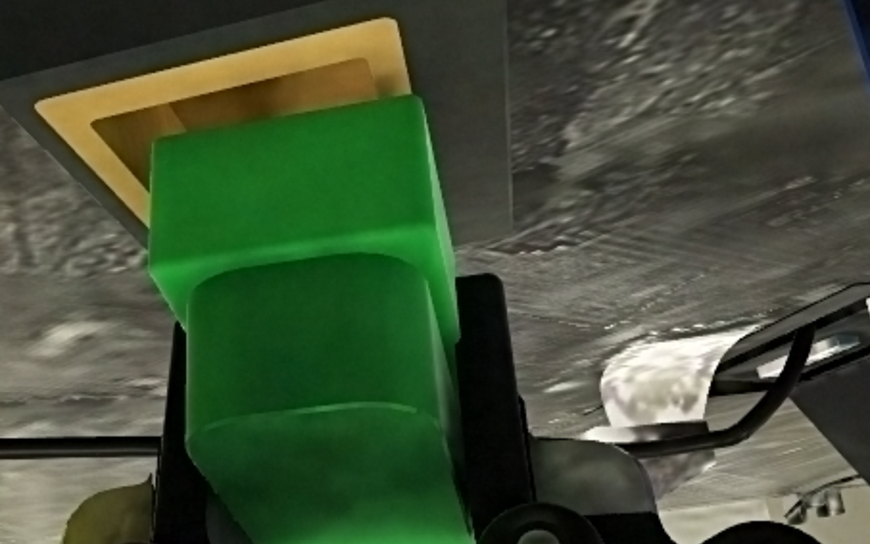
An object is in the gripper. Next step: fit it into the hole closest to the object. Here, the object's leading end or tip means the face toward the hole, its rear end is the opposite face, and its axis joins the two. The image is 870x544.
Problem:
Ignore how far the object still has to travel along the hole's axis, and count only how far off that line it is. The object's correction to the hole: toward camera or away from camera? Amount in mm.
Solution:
Toward camera, 2.2 mm.
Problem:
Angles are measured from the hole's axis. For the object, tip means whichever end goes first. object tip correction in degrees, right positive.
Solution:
-5.8
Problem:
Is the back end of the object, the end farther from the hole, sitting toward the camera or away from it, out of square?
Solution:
Toward the camera
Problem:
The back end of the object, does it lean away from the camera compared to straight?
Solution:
No
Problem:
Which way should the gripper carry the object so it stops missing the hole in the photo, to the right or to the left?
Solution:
It should carry it to the left.
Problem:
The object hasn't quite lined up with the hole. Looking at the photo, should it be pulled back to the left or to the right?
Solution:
It should be pulled back to the left.
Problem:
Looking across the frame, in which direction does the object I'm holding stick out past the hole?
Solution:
To the right.
